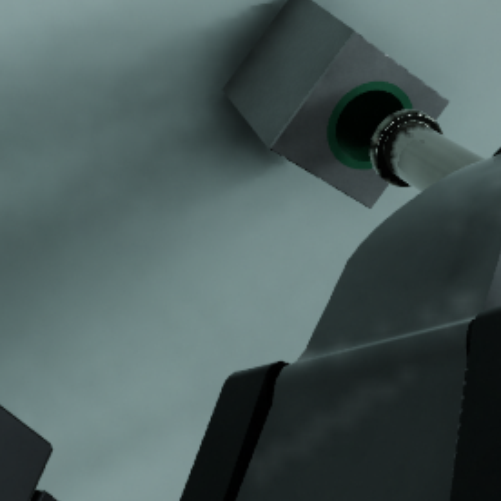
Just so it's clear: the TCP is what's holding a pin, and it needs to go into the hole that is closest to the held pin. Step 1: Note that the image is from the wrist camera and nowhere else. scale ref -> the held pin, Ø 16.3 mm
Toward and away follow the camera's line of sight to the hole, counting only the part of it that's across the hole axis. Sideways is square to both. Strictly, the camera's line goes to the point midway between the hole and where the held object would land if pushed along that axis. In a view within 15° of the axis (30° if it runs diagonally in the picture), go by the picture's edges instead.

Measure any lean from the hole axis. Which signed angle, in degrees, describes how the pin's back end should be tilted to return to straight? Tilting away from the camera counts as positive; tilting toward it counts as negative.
+6°

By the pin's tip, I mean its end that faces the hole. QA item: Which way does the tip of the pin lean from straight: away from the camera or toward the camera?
The tip leans 6° away from the camera.

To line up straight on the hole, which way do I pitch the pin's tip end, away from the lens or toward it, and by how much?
Toward the lens, 6°

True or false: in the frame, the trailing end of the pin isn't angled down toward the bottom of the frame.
True

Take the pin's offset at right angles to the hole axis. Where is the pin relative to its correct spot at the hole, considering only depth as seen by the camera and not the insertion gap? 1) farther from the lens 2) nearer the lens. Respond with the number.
2

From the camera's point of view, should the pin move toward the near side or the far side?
Toward the far side.

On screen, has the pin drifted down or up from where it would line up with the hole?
Up
